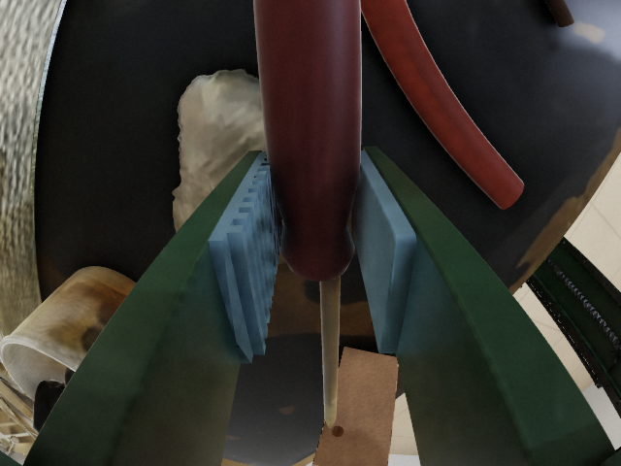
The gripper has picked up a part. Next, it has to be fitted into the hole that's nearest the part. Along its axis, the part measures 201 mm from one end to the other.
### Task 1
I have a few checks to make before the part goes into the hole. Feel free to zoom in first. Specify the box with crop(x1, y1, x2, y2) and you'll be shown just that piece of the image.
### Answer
crop(280, 366, 380, 466)
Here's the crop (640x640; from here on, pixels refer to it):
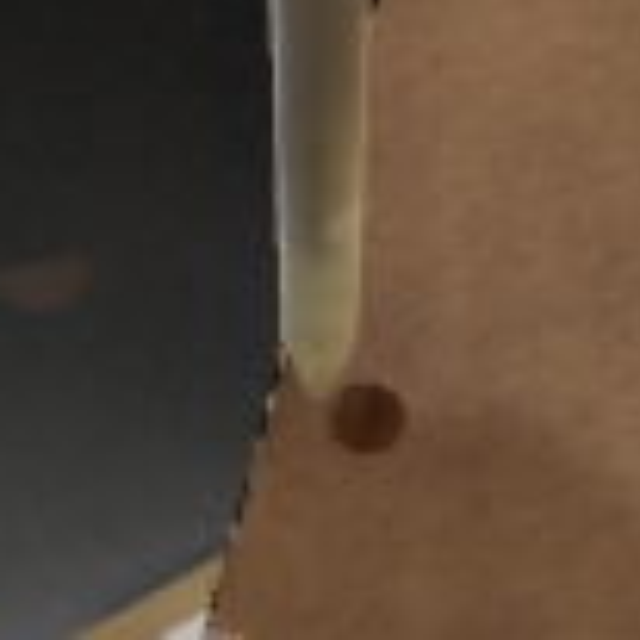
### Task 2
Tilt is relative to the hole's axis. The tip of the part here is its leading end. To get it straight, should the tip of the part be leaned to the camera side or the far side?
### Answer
Lean it 6° to the camera side.
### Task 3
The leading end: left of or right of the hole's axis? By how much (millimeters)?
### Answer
Left, 4.7 mm
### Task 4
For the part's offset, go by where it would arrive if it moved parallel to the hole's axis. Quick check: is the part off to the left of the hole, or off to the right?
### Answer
It's off to the left.
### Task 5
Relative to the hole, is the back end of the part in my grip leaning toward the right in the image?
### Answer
No
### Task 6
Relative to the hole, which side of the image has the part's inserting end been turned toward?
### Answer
Right
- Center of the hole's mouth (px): (365, 417)
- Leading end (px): (318, 388)
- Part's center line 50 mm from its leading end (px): (313, 107)
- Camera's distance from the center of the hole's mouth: 18.9 cm
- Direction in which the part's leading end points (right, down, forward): [0.05, 0.84, 0.54]
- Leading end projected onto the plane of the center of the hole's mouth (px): (310, 413)
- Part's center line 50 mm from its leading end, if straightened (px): (419, 71)
